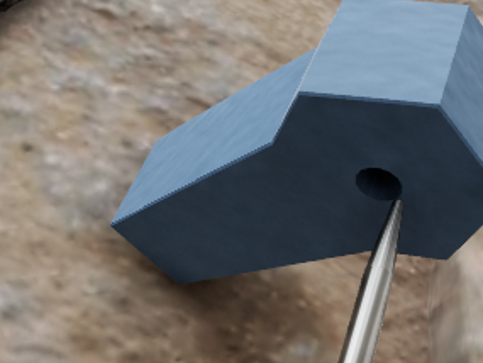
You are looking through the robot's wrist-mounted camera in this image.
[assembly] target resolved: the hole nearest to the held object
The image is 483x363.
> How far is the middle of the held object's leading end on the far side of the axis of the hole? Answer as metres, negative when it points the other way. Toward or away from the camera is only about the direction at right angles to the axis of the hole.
0.0022
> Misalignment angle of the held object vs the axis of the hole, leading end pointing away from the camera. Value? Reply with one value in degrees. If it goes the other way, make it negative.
6
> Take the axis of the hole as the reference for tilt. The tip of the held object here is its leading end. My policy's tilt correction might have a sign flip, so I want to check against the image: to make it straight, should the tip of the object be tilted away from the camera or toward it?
The tip should be tilted toward the camera.
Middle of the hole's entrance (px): (378, 184)
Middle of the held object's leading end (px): (398, 203)
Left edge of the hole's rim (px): (355, 177)
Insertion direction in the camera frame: [0.20, -0.78, 0.60]
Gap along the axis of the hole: 0.0014 m
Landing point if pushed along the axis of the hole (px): (399, 198)
